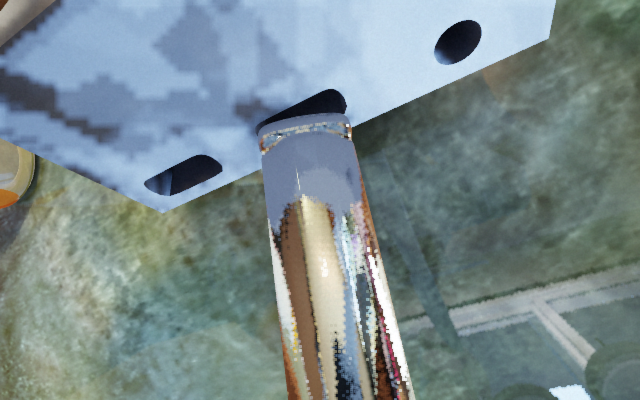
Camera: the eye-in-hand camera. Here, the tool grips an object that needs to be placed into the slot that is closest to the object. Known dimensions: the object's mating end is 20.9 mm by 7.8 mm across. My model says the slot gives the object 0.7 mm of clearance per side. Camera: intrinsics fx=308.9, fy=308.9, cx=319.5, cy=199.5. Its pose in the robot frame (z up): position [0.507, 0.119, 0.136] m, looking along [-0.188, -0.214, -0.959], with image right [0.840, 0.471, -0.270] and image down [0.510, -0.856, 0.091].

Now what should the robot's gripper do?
Roll the object 21 degrees counterclockwise, as seen from its tail end. Then push it straight in.
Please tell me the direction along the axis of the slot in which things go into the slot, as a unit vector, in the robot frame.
[-0.66, 0.53, -0.54]
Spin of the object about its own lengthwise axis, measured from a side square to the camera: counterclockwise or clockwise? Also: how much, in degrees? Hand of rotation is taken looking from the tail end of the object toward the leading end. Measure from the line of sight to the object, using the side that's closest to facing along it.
0 degrees
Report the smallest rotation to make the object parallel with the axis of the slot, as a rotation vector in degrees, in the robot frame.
[1, 1, 0]
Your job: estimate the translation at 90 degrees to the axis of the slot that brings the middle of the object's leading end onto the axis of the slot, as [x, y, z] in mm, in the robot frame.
[-0.1, -0.2, -0.1]
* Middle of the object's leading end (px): (302, 125)
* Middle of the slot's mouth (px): (300, 120)
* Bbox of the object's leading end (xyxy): [262, 108, 342, 140]
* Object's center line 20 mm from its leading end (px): (315, 197)
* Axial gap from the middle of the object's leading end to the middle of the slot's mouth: 1.9 mm
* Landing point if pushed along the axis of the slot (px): (301, 119)
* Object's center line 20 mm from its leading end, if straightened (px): (315, 198)
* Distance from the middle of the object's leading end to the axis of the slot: 0.3 mm
